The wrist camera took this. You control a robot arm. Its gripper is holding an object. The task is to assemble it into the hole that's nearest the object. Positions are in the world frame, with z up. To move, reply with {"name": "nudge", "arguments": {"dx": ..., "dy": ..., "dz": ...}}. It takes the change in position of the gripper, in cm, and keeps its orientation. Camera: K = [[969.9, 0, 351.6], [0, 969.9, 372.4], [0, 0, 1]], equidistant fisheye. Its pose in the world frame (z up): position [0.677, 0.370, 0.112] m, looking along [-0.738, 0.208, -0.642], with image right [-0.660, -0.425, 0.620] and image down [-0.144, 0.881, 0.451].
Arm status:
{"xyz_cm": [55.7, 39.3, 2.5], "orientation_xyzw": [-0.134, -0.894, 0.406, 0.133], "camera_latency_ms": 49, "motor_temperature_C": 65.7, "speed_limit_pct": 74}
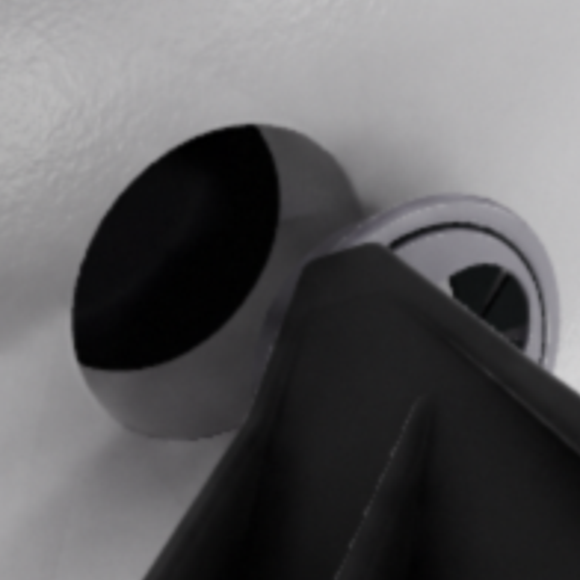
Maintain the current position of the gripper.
{"name": "nudge", "arguments": {"dx": 0.0, "dy": 0.0, "dz": 0.0}}
